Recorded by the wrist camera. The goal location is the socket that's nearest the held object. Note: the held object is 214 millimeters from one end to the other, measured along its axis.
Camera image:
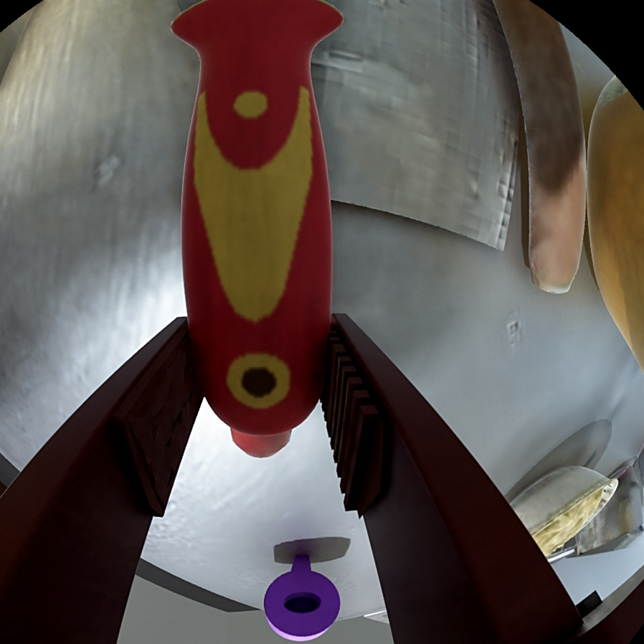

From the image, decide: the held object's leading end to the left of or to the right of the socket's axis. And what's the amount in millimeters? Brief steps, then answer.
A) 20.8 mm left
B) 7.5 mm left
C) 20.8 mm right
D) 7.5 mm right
Leading end at (264, 431), socket at (302, 602)
Gap along the axis ≈ 220.3 mm
Pushed straight in, it lands at (277, 612)
Its miss has a component of 24.7 px to the left
Scale that way ≈ 1.19 px/mm
Offset = 24.7 / 1.19 = 20.8 mm
Answer: A
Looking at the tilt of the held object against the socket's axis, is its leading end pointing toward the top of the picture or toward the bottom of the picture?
down
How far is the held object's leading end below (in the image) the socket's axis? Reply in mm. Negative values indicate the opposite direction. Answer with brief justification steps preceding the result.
Leading end at (264, 431), socket at (302, 602)
Gap along the axis ≈ 220.3 mm
Pushed straight in, it lands at (277, 612)
Its miss has a component of 10.3 px toward the bottom of the picture
Scale that way ≈ 1.05 px/mm
Offset = 10.3 / 1.05 = 9.8 mm
Answer: 9.8
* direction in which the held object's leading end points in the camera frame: [0.01, 0.92, 0.40]
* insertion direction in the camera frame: [-0.01, 0.85, 0.53]
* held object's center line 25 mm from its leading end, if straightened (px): (260, 346)
